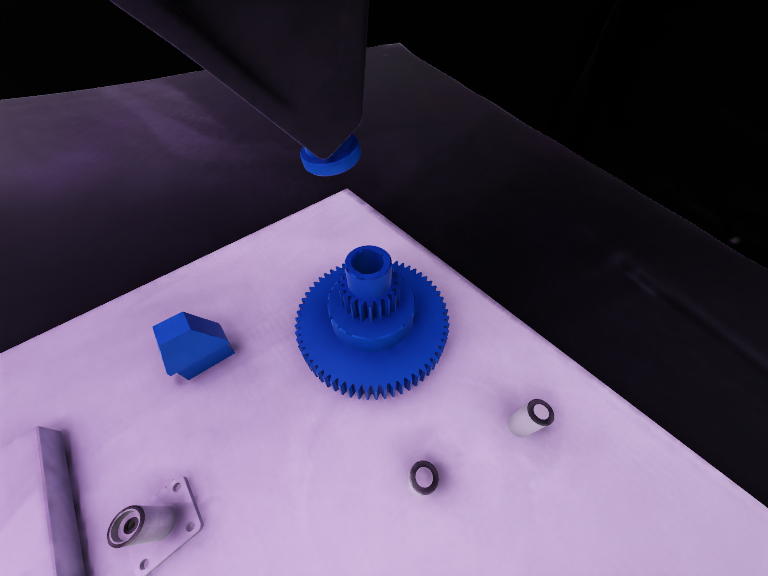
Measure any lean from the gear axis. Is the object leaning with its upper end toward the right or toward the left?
Its upper end is leaning toward the left.
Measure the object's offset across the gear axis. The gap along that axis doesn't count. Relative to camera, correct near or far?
Near
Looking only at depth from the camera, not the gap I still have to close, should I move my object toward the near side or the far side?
Toward the near side.
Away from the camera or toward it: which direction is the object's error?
Away from the camera.
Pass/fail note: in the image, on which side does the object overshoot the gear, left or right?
Left
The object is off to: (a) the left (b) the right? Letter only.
a
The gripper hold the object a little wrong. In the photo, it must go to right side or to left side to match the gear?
Right side
